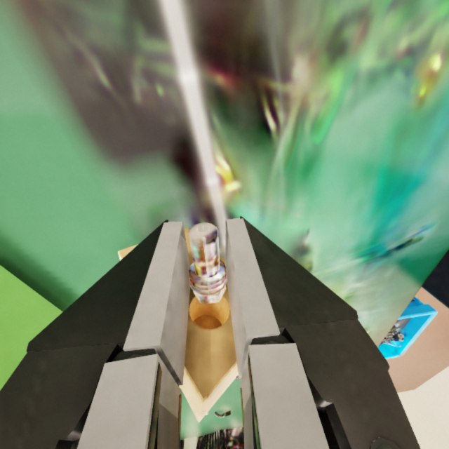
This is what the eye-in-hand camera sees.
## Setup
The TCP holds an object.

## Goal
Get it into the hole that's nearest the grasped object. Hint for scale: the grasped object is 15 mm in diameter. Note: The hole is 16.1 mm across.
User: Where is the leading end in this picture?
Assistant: (209, 291)
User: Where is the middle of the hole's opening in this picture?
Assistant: (209, 308)
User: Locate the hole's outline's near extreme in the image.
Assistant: (206, 329)
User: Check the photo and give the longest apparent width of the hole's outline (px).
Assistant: 41
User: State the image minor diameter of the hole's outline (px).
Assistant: 38
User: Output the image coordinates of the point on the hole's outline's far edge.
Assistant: (211, 291)
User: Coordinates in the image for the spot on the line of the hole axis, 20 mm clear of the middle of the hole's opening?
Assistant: (214, 274)
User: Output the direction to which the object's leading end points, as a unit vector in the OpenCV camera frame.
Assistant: [0.03, 0.86, 0.50]
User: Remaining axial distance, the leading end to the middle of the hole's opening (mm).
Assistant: 3.5 mm
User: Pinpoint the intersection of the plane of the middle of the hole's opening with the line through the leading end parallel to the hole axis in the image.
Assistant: (209, 296)
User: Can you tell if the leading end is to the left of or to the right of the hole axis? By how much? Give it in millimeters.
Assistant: 0.8 mm left
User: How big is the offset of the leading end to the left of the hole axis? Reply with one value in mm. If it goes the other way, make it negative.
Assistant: +0.8
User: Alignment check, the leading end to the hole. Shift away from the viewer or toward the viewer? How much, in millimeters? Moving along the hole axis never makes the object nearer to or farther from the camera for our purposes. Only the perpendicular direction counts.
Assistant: 5.1 mm toward
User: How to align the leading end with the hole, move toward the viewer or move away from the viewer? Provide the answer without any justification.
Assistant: toward
